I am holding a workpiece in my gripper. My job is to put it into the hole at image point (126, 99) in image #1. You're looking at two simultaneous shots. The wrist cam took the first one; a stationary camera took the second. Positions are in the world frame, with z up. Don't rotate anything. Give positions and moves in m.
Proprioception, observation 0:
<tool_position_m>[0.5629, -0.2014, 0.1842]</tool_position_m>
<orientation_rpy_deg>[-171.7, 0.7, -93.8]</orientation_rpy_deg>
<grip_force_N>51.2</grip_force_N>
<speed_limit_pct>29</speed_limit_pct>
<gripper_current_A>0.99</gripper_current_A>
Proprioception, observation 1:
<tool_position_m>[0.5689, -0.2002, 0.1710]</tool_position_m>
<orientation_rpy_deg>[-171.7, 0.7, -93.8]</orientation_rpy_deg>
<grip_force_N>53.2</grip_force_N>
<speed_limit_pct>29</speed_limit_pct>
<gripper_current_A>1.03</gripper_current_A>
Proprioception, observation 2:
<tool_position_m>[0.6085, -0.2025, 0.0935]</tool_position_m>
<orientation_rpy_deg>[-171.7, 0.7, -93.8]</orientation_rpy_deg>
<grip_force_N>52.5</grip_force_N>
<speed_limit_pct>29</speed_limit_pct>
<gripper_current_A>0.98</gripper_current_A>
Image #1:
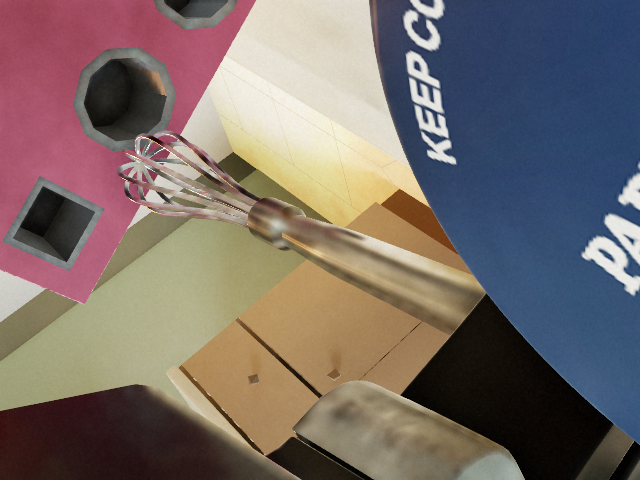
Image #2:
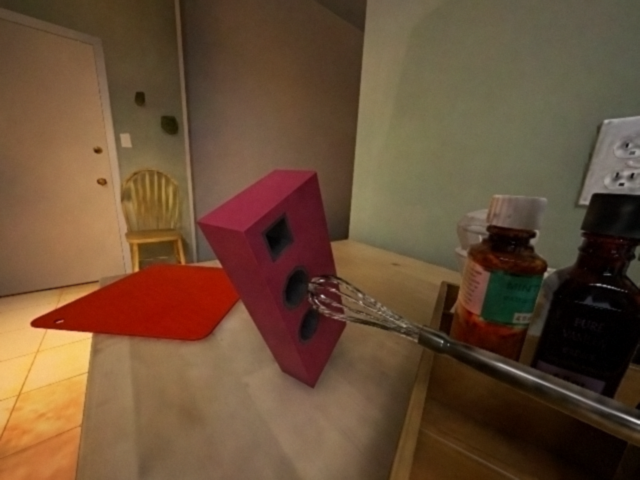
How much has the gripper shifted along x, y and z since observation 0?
[0.0456, -0.0011, -0.0907]
